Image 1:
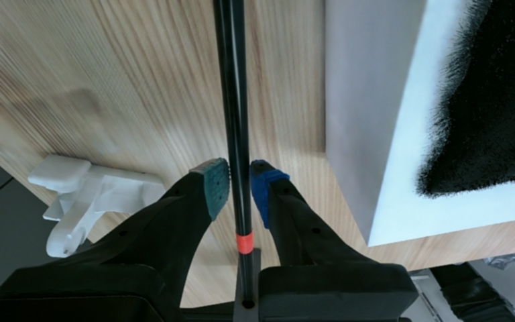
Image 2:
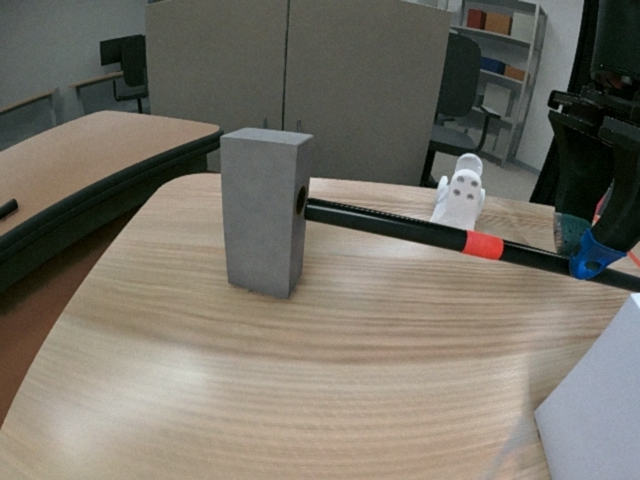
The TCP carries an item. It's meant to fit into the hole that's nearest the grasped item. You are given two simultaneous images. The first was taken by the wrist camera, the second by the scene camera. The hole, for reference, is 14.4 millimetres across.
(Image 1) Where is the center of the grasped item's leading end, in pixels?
(248, 294)
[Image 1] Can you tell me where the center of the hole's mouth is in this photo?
(248, 300)
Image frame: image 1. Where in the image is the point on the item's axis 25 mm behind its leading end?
(247, 282)
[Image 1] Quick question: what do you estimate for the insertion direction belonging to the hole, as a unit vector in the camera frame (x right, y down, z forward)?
[-0.07, 0.79, 0.60]
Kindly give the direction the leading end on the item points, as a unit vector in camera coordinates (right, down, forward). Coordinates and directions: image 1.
[0.01, 0.82, 0.57]
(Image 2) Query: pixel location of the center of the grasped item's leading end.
(305, 208)
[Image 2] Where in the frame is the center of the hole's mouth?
(301, 200)
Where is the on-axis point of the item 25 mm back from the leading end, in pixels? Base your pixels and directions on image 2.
(356, 218)
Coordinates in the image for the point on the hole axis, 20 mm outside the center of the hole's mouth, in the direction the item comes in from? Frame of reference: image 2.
(341, 208)
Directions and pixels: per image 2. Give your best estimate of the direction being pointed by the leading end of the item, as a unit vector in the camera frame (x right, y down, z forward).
[-0.98, -0.20, 0.08]
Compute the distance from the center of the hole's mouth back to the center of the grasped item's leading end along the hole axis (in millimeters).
2
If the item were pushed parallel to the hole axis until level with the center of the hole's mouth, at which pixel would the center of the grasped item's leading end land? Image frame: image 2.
(300, 207)
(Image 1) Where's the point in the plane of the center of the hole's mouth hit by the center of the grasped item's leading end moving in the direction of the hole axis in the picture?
(248, 295)
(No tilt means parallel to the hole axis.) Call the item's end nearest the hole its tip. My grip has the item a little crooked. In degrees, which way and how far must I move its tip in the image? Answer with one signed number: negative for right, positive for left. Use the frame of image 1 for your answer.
5°
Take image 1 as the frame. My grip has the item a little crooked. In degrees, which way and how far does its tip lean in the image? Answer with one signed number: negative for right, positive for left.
-5°
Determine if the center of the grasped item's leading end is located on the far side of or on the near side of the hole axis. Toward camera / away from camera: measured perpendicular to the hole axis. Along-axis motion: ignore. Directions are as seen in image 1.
far side
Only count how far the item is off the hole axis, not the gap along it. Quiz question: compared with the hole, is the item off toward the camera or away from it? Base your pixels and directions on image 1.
Away from it
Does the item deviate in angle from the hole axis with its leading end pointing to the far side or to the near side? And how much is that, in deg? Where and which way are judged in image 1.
2° to the near side
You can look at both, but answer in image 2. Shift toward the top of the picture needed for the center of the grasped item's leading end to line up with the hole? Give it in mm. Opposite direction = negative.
3
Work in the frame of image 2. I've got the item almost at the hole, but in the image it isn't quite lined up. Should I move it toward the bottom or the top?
top
